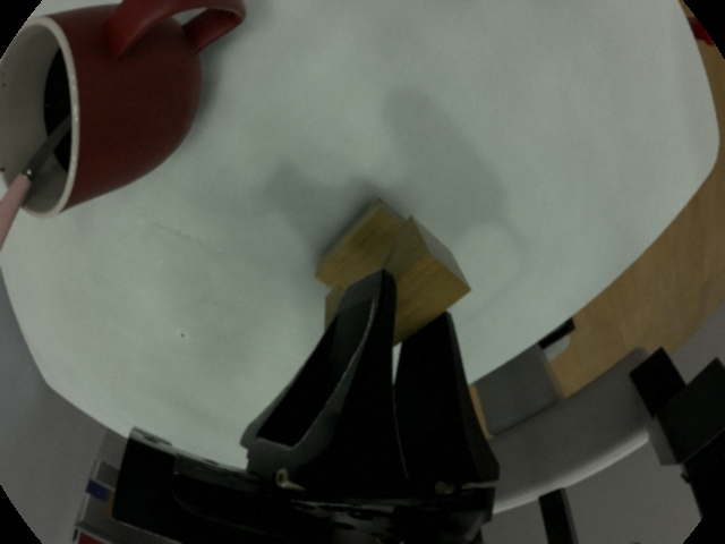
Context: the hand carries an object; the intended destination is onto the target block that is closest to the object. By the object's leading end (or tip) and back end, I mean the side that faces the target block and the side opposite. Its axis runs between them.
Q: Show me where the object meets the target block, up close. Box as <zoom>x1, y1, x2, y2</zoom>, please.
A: <zoom>260, 110, 520, 370</zoom>
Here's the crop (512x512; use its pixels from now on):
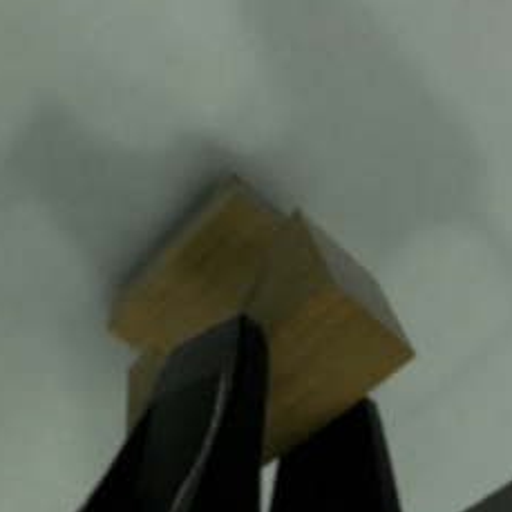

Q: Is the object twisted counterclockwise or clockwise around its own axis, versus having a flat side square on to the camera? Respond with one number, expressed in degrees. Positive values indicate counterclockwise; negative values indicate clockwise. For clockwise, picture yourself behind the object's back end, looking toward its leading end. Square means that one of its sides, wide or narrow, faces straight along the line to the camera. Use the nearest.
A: 35

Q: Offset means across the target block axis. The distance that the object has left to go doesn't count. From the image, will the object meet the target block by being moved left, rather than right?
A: Yes

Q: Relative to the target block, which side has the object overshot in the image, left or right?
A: Right

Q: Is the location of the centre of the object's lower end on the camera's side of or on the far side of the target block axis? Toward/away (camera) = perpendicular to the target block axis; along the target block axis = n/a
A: camera's side

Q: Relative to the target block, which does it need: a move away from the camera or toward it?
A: away

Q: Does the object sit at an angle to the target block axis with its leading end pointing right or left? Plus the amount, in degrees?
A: 4 degrees left

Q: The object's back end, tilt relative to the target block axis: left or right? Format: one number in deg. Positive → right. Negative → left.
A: 4

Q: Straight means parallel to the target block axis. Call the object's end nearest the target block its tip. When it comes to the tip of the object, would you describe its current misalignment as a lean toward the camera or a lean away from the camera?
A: Toward

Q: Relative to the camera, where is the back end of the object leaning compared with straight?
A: Away from the camera

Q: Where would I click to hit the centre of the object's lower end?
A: [249, 325]

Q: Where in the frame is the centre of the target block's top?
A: [204, 293]

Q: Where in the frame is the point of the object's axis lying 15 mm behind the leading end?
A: [258, 367]

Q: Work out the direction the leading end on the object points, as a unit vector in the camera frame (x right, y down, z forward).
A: [-0.08, -0.61, 0.79]

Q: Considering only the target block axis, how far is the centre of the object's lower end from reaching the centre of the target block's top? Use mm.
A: 24.8 mm

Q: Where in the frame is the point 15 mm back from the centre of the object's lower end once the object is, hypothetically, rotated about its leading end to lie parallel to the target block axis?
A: [254, 366]

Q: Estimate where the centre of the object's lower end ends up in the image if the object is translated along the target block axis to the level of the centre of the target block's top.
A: [242, 271]
